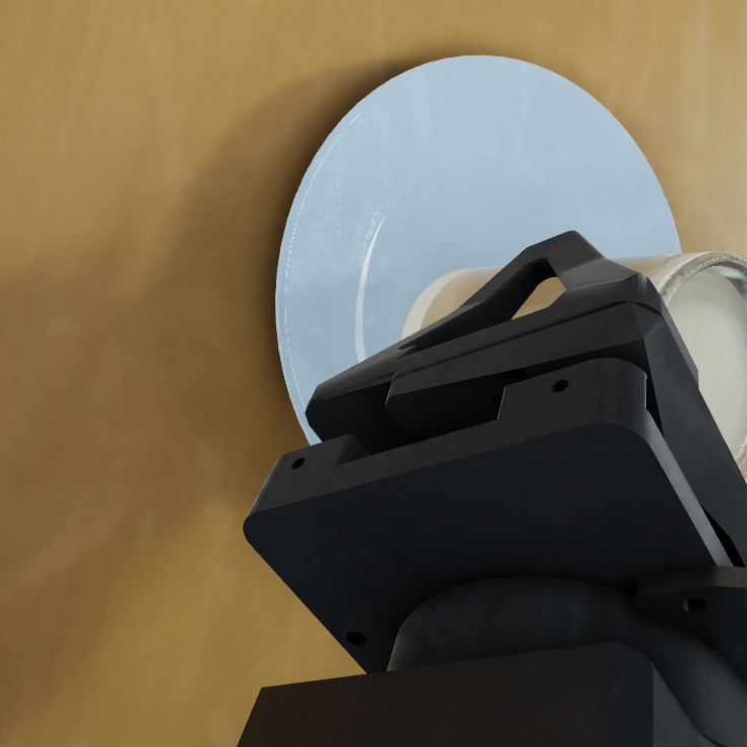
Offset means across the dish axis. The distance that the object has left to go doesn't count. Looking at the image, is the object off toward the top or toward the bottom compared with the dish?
It's off toward the bottom of the image.
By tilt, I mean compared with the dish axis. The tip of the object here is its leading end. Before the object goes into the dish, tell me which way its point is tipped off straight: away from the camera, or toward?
Toward
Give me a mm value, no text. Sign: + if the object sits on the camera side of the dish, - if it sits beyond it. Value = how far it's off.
22
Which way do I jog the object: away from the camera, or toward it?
away
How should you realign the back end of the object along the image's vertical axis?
Tilt it up
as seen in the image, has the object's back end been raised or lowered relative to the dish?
it's been lowered.
